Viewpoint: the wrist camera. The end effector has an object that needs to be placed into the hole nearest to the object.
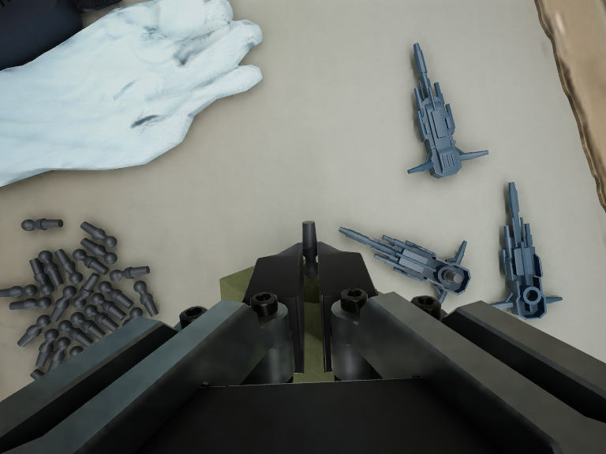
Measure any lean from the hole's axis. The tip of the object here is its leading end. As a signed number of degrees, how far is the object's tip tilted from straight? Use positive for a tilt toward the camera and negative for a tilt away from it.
+4°
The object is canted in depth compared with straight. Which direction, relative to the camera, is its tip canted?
Toward the camera
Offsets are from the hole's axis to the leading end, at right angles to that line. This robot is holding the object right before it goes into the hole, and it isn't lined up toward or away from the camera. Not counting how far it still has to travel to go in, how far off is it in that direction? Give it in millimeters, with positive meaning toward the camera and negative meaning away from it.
-9.8 mm
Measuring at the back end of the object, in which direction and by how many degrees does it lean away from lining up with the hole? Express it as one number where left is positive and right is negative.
+4°
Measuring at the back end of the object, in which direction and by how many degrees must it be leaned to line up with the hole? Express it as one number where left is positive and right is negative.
-4°
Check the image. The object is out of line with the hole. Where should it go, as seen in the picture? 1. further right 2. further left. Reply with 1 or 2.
1
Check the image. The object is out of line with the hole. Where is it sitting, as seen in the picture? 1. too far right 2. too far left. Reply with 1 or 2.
2
